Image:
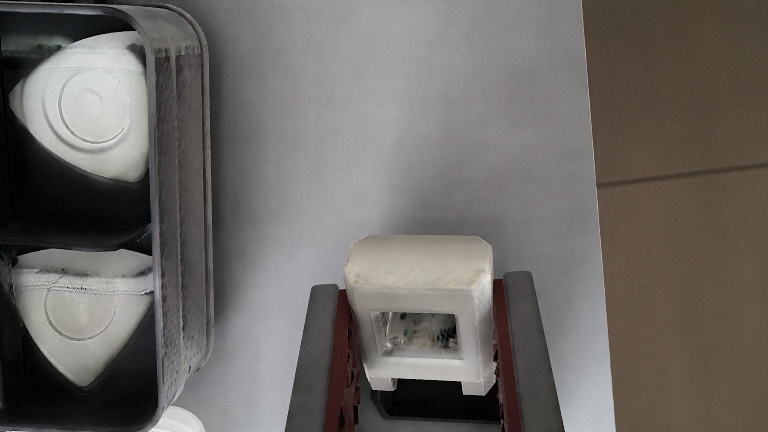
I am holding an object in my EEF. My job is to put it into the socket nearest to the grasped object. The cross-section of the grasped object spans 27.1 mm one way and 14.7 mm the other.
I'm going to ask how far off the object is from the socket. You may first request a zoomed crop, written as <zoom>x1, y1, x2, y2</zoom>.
<zoom>300, 182, 550, 432</zoom>
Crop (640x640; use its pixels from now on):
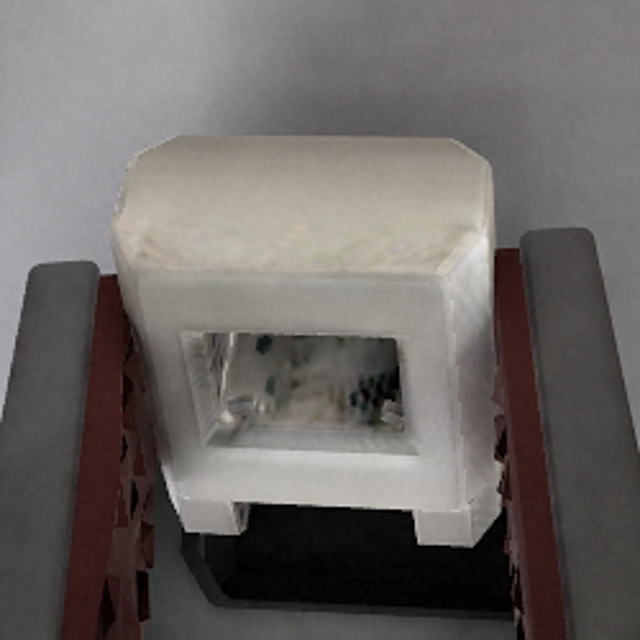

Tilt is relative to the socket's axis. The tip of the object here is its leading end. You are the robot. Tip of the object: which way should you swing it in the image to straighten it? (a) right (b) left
b

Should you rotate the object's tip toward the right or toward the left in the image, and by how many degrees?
Toward the left, 8°

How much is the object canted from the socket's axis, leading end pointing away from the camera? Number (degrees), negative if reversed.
-2

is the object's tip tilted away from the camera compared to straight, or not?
no

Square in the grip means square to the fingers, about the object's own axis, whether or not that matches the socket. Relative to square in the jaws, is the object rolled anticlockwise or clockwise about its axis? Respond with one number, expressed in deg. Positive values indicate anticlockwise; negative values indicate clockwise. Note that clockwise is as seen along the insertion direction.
-7

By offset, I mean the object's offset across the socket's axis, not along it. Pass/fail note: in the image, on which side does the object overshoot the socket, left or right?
Left

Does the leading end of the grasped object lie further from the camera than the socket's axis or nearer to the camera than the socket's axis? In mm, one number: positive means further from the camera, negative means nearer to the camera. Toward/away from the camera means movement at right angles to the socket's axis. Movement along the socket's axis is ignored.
-1

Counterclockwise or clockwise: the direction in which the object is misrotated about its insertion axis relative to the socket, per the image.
clockwise

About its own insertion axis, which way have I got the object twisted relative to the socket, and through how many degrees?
Clockwise, through 6 degrees.
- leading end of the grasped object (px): (338, 494)
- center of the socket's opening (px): (370, 522)
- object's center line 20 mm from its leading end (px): (314, 325)
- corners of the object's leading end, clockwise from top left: (193, 436), (503, 448), (496, 558), (170, 541)
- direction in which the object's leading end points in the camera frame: [0.13, 0.77, 0.63]
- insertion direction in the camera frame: [0.00, 0.73, 0.68]
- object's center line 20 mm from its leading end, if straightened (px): (348, 335)
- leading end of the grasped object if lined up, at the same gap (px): (373, 492)
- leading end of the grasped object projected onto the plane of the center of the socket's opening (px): (336, 525)
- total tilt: 8°
